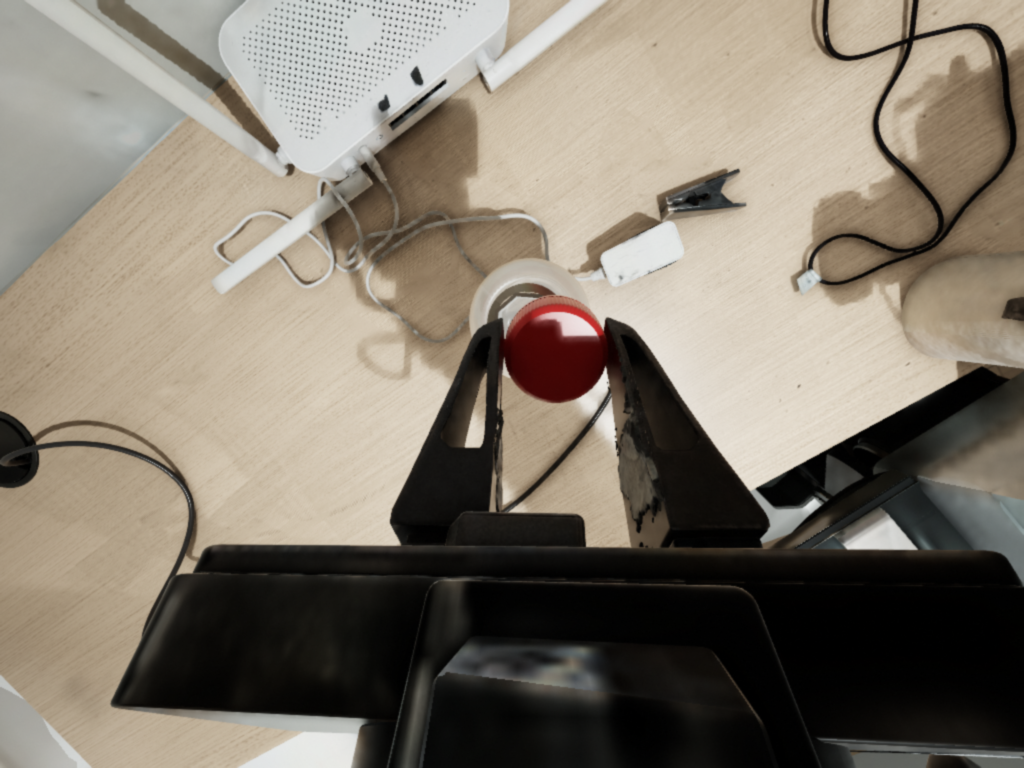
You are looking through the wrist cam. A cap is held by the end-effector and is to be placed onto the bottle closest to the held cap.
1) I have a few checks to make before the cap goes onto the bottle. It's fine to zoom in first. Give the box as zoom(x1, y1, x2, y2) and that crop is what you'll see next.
zoom(430, 240, 660, 470)
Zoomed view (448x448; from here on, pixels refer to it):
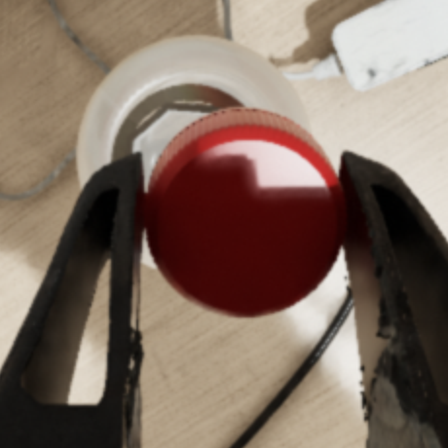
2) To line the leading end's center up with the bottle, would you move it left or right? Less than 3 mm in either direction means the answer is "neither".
Left
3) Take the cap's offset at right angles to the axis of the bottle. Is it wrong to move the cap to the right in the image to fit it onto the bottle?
Yes
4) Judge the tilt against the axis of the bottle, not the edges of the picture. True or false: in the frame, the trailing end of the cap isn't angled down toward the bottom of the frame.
False
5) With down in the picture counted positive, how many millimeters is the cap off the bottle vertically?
4.4 mm
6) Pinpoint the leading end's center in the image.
(240, 200)
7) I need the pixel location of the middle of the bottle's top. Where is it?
(186, 168)
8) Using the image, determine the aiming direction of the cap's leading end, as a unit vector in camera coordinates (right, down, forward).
[0.05, -0.35, 0.94]
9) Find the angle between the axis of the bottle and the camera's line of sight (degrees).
3
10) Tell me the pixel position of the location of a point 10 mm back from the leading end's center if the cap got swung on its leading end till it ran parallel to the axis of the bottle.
(243, 206)
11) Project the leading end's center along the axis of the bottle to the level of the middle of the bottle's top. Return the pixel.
(237, 192)
